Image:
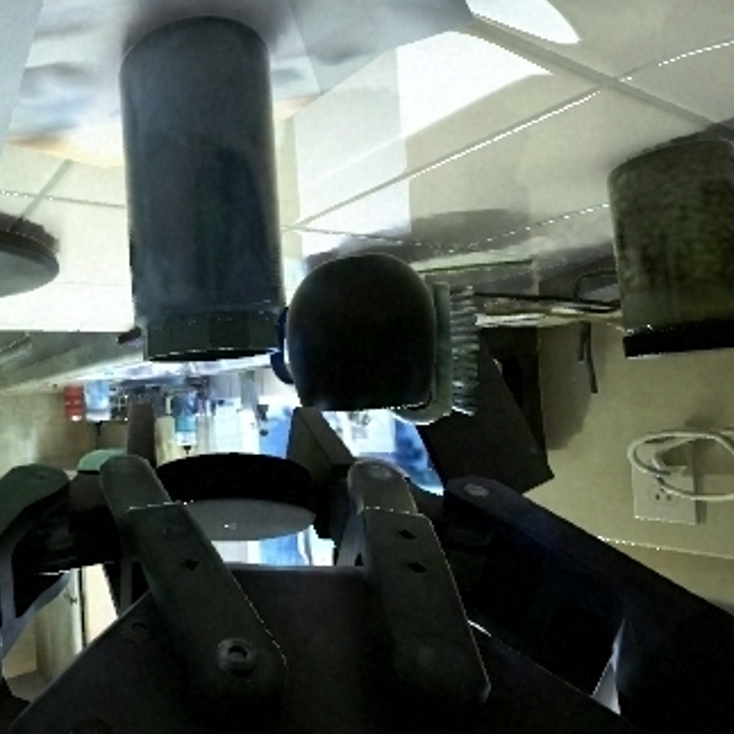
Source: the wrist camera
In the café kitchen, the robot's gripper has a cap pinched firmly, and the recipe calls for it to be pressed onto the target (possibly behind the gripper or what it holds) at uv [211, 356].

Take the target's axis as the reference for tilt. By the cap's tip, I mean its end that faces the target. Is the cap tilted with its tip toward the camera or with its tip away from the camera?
It's tilted 26° with its tip away from the camera.
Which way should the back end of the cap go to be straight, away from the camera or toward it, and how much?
Away from the camera, 26 degrees.
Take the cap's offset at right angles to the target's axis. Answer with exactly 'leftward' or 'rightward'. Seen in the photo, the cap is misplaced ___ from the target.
rightward
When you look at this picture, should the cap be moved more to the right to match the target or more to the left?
left
